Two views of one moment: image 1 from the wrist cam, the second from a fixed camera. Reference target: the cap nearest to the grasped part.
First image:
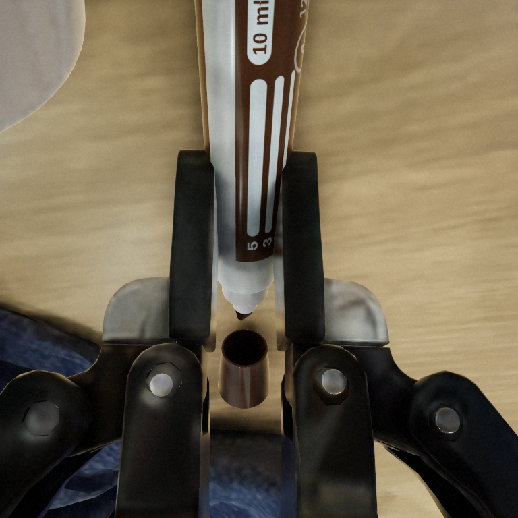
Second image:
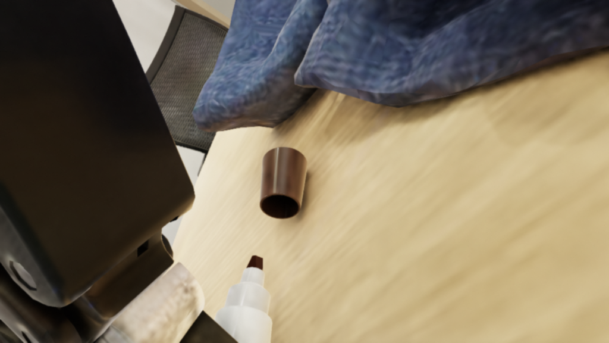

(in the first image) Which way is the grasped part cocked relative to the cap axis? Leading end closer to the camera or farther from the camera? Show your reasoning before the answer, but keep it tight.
Leading end at [245, 317]
50 mm back along its center line: [249, 176]
If it were straight, that would be at [247, 168]
The difference has a component of 7.7 px closer to the camera
At about 2.62 px/mm, that's 7.7 / 2.62 = 2.9 mm
Its rear end leans asin(2.9 / 50) = 3° that way, so its leading end points farther from the camera
Answer: Farther

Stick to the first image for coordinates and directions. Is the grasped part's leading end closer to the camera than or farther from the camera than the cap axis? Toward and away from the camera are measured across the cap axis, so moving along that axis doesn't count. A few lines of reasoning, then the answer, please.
The first image: leading end at [245, 317], cap at [244, 347]
The second image: leading end at [258, 255], cap at [280, 206]
Let g be the gap along the axis, d the offset away from the first image's camera, and s the offset to the right in the first image
s ≈ 0.2 mm
In the first image it looks 8.5 mm out along the axis: 0.58 g + 0.81 d = 8.5
In the second image it looks -5.1 mm across the axis (right is positive): 0.88 d - 0.48 s = -5.1
Solving: g = 22.6 mm, d = -5.7 mm
Answer: Closer

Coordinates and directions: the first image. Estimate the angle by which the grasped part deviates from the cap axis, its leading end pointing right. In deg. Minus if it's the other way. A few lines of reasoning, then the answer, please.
Leading end at [245, 317]
50 mm back along its center line: [249, 176]
If it were straight, that would be at [247, 168]
The difference has a component of 1.6 px right
At about 4.72 px/mm, that's 1.6 / 4.72 = 0.3 mm
Its rear end leans asin(0.3 / 50) = 0° that way
Answer: 0
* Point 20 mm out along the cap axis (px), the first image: [245, 307]
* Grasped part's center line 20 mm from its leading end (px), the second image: [245, 316]
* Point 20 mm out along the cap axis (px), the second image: [274, 254]
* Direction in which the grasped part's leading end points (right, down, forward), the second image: [0.09, -0.69, 0.71]
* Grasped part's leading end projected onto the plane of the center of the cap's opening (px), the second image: [266, 201]
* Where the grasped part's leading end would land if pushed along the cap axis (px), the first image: [244, 362]

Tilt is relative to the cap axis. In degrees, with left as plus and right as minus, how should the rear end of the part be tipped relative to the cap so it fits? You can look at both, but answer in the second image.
-3°

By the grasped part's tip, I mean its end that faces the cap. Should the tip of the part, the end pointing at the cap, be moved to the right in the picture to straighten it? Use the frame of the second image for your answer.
No

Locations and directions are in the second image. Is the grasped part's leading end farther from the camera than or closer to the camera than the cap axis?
Closer

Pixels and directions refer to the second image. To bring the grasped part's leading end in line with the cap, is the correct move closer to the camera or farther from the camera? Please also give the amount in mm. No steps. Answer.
Farther, 2.5 mm
